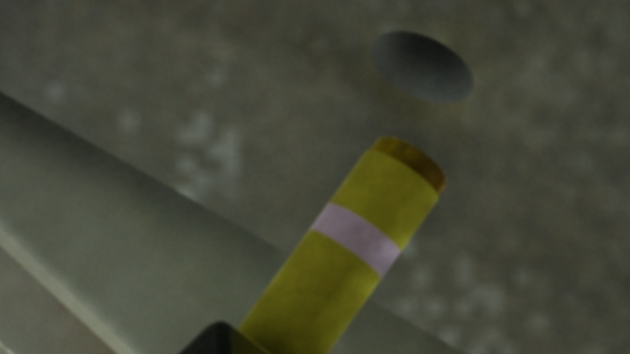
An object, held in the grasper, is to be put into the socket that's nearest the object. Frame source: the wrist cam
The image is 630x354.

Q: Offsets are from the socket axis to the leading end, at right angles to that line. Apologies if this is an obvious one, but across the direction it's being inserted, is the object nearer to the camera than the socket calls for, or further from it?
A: further

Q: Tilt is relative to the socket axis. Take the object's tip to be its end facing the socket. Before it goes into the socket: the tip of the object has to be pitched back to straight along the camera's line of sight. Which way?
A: Away from the lens

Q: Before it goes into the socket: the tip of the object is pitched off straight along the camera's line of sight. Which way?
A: Toward the lens

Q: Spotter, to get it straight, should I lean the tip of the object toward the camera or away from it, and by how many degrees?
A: Away from the camera, 11°

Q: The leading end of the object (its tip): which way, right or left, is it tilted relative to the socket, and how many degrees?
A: Right, 7°

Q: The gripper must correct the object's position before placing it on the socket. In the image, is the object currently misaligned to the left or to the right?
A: To the right

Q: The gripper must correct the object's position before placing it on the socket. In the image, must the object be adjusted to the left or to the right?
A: To the left

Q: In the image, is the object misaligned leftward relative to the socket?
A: No
